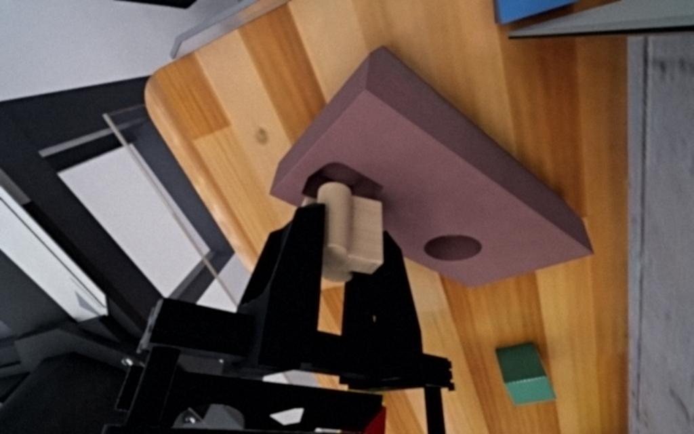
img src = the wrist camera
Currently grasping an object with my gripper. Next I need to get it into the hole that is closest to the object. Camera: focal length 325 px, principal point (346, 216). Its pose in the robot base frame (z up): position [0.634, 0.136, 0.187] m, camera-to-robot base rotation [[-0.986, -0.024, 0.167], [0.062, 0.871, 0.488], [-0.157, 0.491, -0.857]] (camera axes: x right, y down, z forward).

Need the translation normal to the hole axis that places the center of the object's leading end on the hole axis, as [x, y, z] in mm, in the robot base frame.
[0.6, 1.3, -0.7]
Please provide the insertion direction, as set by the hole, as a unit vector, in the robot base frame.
[0.00, -0.45, -0.89]
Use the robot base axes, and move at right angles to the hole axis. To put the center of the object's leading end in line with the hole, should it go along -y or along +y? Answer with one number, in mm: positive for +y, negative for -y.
+1.3
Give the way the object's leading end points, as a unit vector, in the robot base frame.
[0.07, -0.46, -0.88]
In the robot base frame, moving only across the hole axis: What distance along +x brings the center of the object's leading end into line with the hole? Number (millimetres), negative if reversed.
+0.6
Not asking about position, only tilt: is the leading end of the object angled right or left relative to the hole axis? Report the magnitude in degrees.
left, 4°
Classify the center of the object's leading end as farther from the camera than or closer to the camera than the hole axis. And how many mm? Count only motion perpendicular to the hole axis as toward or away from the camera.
closer, 1.6 mm
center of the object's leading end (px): (338, 207)
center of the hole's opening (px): (340, 190)
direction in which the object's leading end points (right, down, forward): [0.04, -0.84, 0.54]
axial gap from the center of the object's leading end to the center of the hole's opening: 9.7 mm
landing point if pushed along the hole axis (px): (341, 187)
